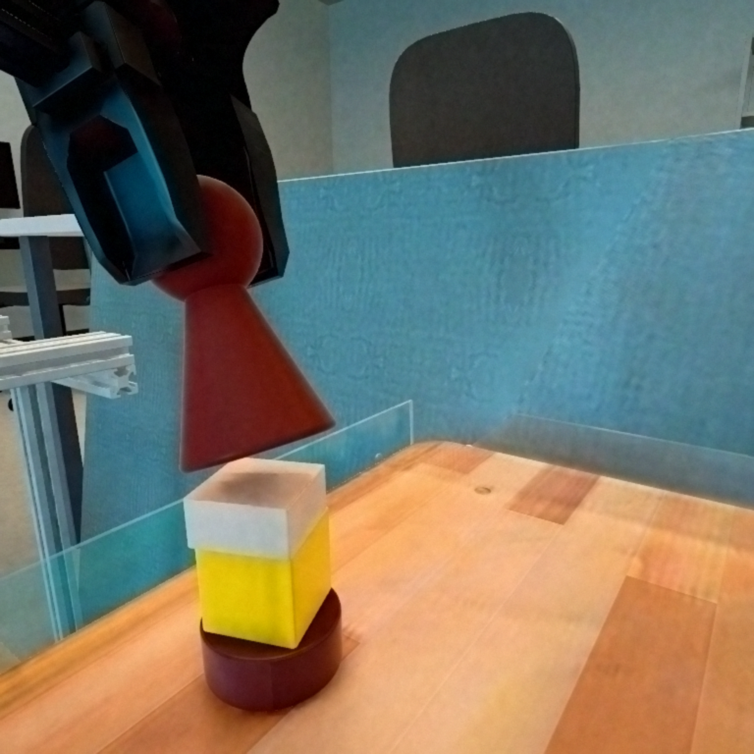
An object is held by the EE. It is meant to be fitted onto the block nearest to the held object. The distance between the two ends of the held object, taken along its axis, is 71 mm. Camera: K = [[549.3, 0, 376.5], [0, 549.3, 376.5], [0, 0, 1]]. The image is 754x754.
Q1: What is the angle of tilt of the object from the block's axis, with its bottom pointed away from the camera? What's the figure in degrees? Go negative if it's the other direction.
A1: -20
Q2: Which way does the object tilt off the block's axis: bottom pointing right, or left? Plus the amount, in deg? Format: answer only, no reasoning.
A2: 12° right
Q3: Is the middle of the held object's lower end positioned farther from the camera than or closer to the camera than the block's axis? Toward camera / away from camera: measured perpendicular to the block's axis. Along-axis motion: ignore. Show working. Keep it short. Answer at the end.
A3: Bottom at x=262, y=450, block at x=258, y=479
Gap along the axis ≈ 11.6 mm
Pushed straight on, it lands at x=264, y=493
Its miss has a component of 14.1 px closer to the camera
Scale that way ≈ 1.61 px/mm
Offset = 14.1 / 1.61 = 8.8 mm
Answer: Closer
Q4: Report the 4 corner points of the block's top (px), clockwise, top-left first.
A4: x=180, y=498, x=235, y=455, x=326, y=463, x=287, y=510
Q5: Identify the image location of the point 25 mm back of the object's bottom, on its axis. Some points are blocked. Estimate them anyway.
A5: x=234, y=354
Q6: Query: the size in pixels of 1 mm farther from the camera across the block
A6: 1.5
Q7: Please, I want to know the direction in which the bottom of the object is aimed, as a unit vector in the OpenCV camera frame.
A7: [0.29, 0.96, -0.04]
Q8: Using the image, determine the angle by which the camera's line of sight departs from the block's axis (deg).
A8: 66
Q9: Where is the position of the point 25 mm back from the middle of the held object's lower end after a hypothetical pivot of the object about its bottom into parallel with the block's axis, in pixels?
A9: x=255, y=352
